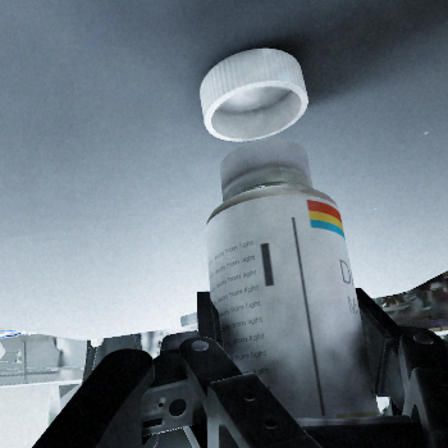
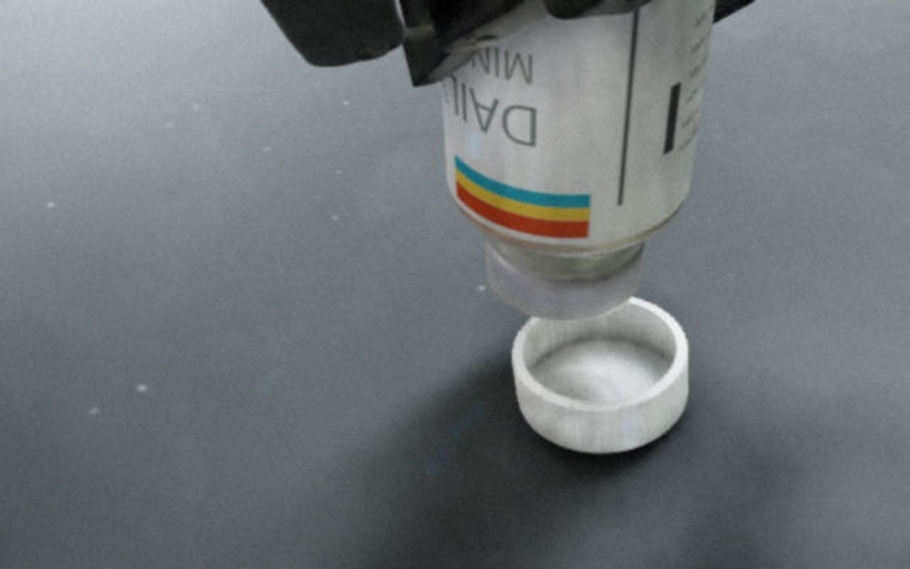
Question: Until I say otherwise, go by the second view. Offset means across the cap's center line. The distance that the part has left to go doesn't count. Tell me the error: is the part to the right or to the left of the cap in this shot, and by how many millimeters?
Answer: To the left, 6 millimeters
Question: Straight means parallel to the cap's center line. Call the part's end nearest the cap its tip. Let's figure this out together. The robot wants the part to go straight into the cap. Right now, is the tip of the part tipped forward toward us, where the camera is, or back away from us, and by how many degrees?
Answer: Back away from us, 3.4 degrees.
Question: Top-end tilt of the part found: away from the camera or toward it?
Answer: The top end is tilted 3.4° toward the camera.
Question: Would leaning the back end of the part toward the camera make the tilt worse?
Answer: Yes
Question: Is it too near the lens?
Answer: No
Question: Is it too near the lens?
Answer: No
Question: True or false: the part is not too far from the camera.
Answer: False
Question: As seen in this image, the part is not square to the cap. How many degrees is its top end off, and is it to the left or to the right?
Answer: 6.0 degrees, to the right
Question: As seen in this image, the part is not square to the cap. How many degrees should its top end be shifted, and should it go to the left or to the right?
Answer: 6.0 degrees, to the left
